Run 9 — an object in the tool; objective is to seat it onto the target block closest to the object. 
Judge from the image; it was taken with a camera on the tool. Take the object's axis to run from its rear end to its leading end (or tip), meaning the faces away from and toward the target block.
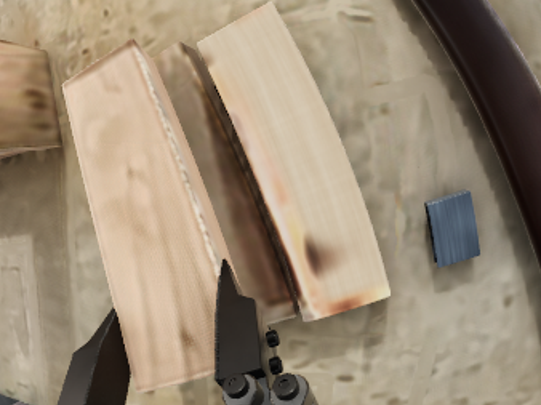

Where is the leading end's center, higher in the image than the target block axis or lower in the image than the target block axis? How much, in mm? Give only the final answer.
1.3 mm lower
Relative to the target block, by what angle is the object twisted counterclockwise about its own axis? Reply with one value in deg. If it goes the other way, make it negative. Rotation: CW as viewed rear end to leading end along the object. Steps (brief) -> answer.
Across its leading end, its midline runs from (118, 225) to (204, 184)
Matched to the target block, that would run from (117, 223) to (205, 187)
So it's rolled about 4° counterclockwise
Answer: 4
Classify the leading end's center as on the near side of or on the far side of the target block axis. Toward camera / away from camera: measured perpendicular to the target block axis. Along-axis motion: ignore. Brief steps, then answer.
Leading end at (159, 206), target block at (200, 192)
Gap along the axis ≈ 34.7 mm
Pushed straight on, it lands at (188, 198)
Its miss has a component of 12.6 px to the far side
Scale that way ≈ 1.73 px/mm
Offset = 12.6 / 1.73 = 7.3 mm
Answer: Far side
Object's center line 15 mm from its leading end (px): (144, 197)
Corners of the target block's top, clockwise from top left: (108, 85), (179, 39), (297, 317), (210, 340)
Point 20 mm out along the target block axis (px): (185, 196)
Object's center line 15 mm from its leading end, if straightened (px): (143, 210)
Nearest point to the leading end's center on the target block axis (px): (172, 199)
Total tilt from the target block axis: 20°
